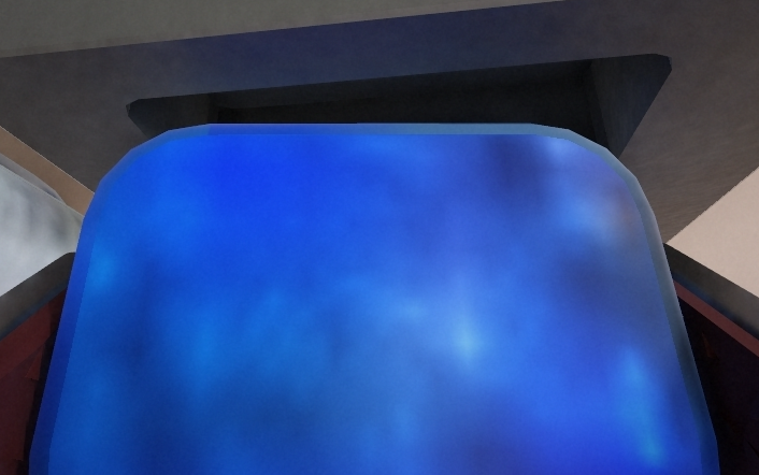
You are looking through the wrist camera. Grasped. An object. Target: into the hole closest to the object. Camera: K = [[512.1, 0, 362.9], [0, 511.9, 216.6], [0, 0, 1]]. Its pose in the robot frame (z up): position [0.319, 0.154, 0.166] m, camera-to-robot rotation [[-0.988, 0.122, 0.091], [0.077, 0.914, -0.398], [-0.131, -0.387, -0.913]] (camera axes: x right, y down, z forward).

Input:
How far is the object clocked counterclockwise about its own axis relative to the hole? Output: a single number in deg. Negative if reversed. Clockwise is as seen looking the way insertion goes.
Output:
-8
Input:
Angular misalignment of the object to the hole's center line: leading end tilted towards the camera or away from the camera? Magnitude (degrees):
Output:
Towards, 1°
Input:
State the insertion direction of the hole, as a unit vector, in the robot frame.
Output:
[-0.07, -1.00, 0.00]
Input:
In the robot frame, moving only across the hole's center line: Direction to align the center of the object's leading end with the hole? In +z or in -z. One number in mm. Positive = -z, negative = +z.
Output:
0
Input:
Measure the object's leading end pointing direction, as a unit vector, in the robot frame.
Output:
[-0.06, -1.00, 0.02]
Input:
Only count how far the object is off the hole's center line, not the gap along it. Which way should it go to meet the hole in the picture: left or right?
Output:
Right
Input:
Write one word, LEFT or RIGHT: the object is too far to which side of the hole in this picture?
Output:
LEFT
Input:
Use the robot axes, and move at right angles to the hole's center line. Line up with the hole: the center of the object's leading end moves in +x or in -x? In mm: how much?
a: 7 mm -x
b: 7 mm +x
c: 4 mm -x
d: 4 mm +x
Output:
c
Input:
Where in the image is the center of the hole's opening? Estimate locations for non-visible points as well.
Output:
(391, 144)
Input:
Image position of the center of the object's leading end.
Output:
(367, 167)
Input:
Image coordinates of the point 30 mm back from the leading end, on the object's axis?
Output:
(372, 388)
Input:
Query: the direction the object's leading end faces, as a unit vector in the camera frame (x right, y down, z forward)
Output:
[-0.01, -0.93, 0.38]
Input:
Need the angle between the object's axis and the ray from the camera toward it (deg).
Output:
62°
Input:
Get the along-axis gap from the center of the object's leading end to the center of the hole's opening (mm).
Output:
3 mm
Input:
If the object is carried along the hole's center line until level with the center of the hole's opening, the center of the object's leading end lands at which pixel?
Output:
(367, 146)
